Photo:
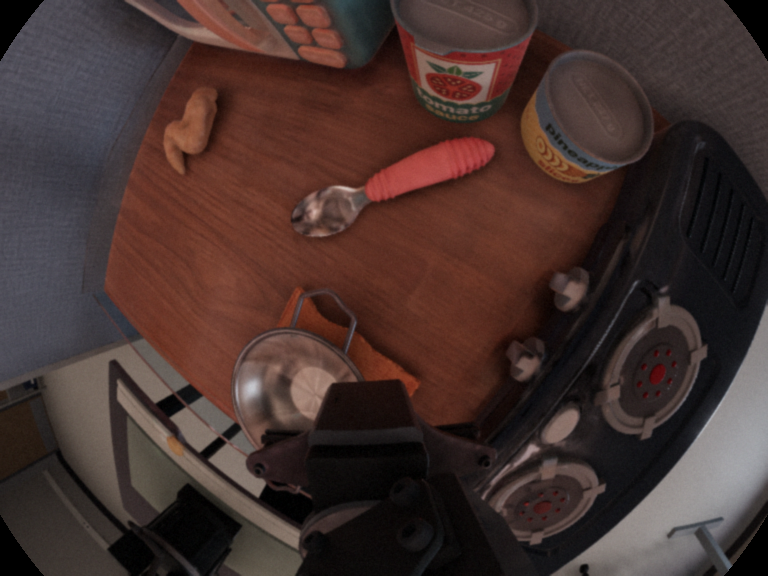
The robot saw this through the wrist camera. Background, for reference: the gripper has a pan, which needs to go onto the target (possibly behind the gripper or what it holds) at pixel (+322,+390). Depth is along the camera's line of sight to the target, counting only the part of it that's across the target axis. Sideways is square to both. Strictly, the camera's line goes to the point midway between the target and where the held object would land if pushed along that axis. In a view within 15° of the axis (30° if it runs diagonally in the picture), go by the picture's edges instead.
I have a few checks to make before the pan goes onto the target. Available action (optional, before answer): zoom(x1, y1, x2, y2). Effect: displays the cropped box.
zoom(120, 190, 460, 530)
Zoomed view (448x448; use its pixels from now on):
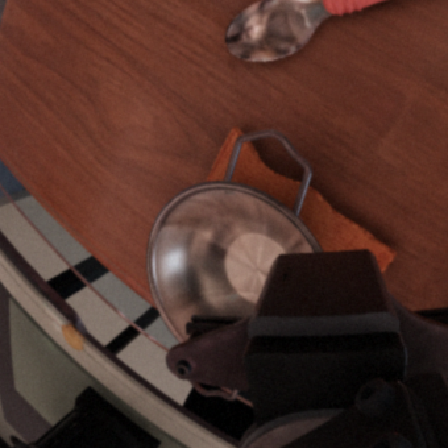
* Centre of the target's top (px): (267, 264)
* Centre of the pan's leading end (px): (258, 269)
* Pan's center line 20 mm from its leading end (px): (240, 282)
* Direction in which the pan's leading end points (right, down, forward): [0.23, 0.00, 0.97]
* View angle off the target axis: 35°
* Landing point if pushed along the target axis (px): (265, 262)
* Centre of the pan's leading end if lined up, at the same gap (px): (260, 271)
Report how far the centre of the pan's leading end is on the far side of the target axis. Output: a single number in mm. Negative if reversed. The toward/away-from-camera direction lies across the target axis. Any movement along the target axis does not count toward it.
-0.2
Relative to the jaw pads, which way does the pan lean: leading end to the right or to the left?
Right
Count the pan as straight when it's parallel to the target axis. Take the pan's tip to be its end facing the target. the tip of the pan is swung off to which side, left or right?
right
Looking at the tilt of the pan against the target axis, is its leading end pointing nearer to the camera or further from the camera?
Further
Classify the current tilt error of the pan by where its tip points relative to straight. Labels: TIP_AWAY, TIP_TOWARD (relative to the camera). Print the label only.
TIP_AWAY
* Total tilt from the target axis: 8°
